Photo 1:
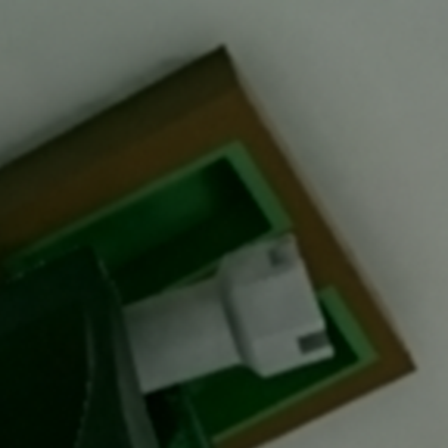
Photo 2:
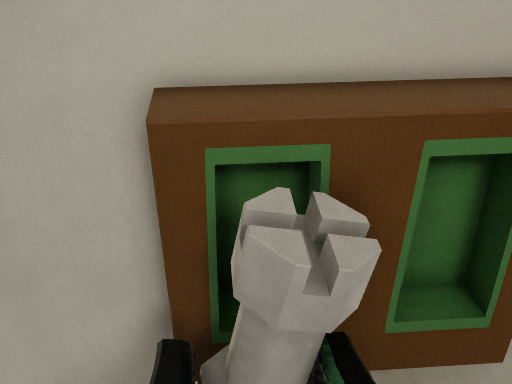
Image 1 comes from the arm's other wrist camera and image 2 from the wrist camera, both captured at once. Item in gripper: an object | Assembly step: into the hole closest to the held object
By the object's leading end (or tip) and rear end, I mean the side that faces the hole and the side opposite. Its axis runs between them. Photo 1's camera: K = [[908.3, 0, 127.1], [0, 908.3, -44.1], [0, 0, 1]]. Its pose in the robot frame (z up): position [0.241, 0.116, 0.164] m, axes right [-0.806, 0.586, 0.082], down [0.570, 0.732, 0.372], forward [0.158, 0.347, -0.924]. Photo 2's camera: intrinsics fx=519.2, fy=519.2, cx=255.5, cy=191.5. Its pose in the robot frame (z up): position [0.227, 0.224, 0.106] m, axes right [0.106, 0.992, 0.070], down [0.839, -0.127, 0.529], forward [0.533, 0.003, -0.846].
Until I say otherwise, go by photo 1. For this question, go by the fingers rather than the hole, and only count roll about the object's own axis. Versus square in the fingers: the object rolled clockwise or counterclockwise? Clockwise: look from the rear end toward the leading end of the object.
Clockwise
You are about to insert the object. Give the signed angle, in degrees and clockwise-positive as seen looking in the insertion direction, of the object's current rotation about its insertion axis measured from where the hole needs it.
+11.9°
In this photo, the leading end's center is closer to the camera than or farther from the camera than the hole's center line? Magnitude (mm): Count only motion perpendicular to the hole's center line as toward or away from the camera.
2.4 mm closer
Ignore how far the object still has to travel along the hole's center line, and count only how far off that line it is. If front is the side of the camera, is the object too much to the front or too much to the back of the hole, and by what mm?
Too much to the front, 2.4 mm.
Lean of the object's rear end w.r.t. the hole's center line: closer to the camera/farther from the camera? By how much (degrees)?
1.3 degrees farther
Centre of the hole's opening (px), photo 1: (149, 245)
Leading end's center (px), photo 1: (178, 285)
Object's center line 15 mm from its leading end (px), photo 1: (191, 349)
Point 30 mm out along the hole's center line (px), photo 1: (168, 362)
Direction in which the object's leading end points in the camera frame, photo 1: [-0.09, -0.39, 0.92]
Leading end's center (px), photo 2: (271, 286)
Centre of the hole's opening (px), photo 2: (267, 255)
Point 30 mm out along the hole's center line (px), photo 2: (283, 366)
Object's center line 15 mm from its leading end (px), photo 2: (281, 348)
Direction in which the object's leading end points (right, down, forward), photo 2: [-0.09, -0.53, 0.84]
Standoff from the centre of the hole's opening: 15.1 mm
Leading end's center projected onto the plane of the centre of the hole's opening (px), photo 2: (264, 238)
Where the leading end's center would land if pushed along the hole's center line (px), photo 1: (168, 232)
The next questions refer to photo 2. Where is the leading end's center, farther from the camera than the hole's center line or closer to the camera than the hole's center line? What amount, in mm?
4.8 mm closer
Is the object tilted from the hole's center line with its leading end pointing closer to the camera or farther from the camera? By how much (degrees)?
0.4 degrees closer
